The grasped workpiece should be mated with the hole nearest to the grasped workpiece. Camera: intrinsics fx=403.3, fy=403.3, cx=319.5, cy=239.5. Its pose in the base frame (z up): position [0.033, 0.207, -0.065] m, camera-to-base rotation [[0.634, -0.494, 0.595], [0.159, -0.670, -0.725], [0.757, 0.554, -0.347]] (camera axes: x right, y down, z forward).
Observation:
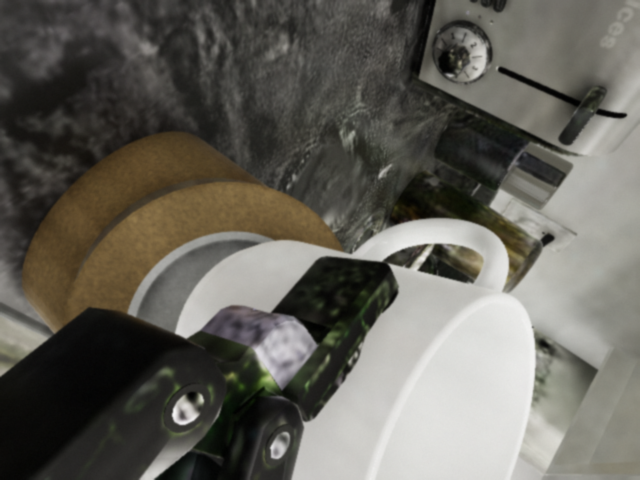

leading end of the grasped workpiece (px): [254, 327]
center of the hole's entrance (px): [231, 326]
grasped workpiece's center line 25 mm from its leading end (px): [294, 351]
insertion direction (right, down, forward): [-0.43, -0.20, 0.88]
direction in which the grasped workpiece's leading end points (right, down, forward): [-0.67, -0.17, 0.72]
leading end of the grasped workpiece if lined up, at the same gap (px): [241, 343]
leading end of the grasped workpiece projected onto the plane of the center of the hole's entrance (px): [243, 312]
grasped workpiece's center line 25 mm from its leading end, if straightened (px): [276, 356]
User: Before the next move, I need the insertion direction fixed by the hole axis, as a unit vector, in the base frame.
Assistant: [0.35, -0.57, -0.74]
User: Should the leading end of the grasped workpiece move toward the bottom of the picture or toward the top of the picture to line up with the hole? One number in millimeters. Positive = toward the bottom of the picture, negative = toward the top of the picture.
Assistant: 5.4
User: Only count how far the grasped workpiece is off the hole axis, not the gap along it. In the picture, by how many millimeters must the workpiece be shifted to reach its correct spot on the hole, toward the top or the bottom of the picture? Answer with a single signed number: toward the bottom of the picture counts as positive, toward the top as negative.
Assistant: +5.4 mm
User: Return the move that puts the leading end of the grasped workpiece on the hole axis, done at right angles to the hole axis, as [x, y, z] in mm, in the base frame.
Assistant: [-6.7, -3.9, -0.1]
